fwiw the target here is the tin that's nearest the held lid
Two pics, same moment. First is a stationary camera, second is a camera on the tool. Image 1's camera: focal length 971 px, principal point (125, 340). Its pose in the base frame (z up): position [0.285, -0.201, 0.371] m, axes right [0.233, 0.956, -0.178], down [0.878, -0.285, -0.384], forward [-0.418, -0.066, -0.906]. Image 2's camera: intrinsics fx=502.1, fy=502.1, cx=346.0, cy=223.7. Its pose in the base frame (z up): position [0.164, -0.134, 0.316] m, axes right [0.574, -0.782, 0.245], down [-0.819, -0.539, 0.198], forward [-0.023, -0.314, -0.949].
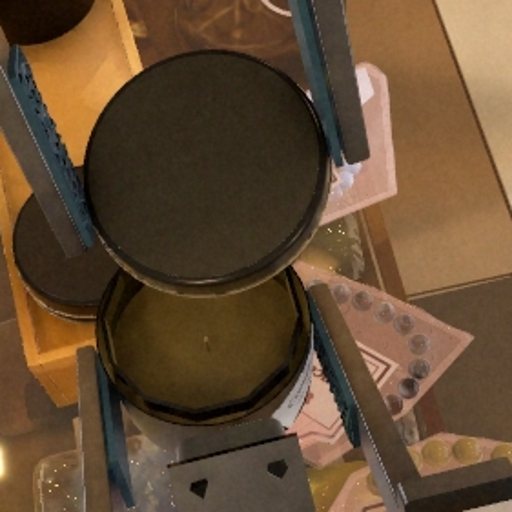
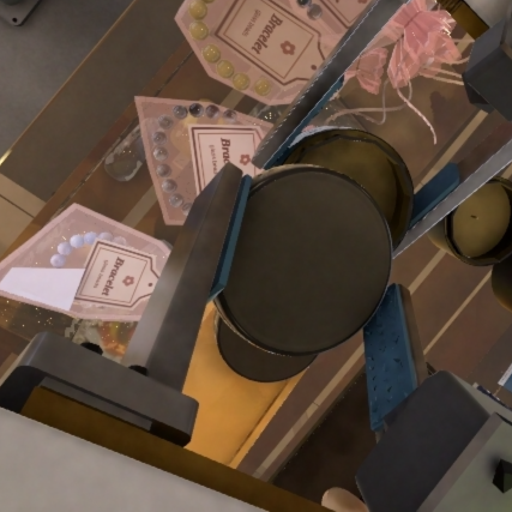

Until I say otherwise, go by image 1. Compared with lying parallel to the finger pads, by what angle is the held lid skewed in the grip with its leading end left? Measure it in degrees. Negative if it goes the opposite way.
0
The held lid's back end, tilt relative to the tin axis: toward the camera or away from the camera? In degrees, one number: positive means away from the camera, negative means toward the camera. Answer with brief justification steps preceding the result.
If it were straight, the held lid would be seen about 33° from end-on
It's seen about 21° from end-on
Its back end leans 33 - 21 = 12° toward the camera, so its leading end points away from the camera
So: -12
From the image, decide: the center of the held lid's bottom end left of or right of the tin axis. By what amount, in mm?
right, 10.7 mm
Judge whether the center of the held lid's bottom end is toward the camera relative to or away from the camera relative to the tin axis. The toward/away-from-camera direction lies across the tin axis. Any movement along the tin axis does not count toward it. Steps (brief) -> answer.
Image 1: leading end at (206, 177), tin at (199, 316)
Image 2: leading end at (300, 258), tin at (348, 205)
Let g be the gap along the axis, d the offset away from image 1's camera, and s the offset to the right in image 1
s ≈ 10.7 mm
In image 1 it looks 36.1 mm out along the axis: 0.42 g + 0.91 d - 0.04 s = 36.1
In image 2 it looks 25.2 mm across the axis (down is positive): 0.99 d - 0.11 s = 25.2
Solving: g = 29.2 mm, d = 26.6 mm
So: away
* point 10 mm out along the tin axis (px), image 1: (195, 302)
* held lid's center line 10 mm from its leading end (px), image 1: (200, 164)
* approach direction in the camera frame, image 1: [0.18, 0.38, 0.91]
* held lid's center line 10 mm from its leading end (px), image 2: (311, 263)
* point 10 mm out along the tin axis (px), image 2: (354, 209)
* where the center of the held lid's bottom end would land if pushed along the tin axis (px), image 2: (289, 239)
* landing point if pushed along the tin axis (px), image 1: (216, 230)
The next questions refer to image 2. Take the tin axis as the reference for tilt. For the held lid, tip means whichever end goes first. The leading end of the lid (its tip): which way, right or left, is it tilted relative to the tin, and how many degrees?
Left, 12°
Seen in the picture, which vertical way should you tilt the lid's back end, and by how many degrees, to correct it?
Down, 5°
